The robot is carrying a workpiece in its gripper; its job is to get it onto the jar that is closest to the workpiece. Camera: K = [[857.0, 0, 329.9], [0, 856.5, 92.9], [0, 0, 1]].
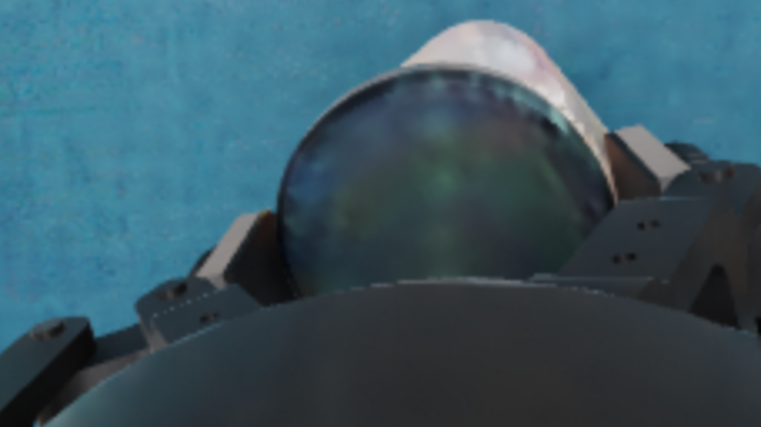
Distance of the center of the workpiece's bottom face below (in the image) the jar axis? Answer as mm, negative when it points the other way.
+0.7

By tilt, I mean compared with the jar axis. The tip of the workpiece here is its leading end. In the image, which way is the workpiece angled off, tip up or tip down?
Tip up

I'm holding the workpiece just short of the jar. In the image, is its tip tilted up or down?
Up
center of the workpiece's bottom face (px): (444, 221)
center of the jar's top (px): (472, 201)
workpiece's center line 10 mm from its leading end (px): (444, 238)
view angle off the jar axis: 10°
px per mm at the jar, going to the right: 4.4
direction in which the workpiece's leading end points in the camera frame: [0.12, -0.19, 0.97]
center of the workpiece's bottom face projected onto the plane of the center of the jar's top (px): (444, 203)
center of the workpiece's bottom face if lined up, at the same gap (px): (476, 218)
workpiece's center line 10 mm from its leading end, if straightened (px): (444, 231)
